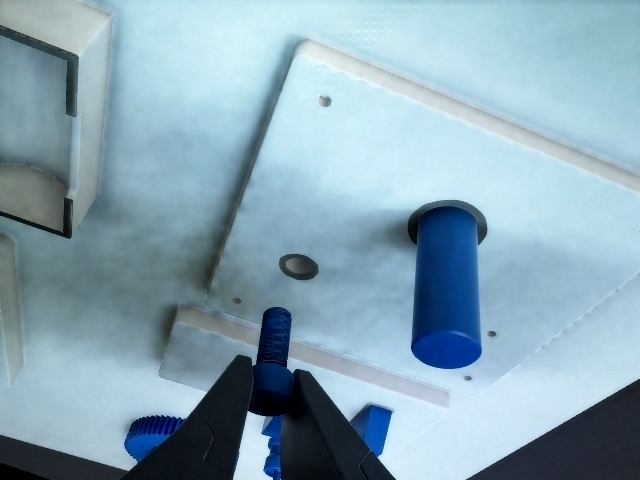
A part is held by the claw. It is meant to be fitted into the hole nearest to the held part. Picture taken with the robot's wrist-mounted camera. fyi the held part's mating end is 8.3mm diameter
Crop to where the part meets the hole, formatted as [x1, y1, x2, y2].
[180, 190, 420, 430]
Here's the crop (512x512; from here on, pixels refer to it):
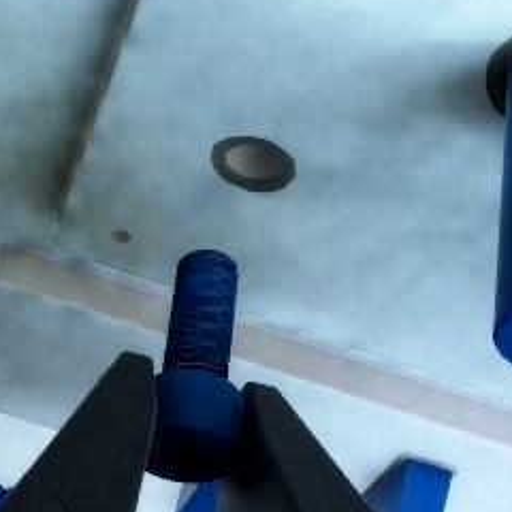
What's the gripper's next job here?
Swing the part's back end 5° left and 5° farther from the camera, pivoting on its leading end. Move the part 2.7 mm right and 4.0 mm farther from the camera. Then slide it straight in.
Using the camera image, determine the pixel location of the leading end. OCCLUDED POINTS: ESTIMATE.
[208, 269]
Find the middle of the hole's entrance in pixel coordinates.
[253, 164]
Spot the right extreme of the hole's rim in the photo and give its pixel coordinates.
[282, 171]
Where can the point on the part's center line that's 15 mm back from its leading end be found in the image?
[196, 362]
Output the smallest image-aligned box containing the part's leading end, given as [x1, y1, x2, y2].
[177, 249, 239, 288]
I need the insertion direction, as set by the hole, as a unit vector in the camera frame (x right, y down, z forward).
[0.15, -0.73, 0.67]
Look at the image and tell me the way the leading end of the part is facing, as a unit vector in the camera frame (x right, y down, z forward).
[0.05, -0.68, 0.73]
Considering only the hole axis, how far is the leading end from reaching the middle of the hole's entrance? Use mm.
22.6 mm
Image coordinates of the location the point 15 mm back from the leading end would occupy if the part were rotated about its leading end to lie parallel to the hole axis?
[184, 366]
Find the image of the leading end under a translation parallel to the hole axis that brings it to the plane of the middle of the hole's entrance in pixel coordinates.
[239, 143]
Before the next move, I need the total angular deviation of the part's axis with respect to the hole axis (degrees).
7
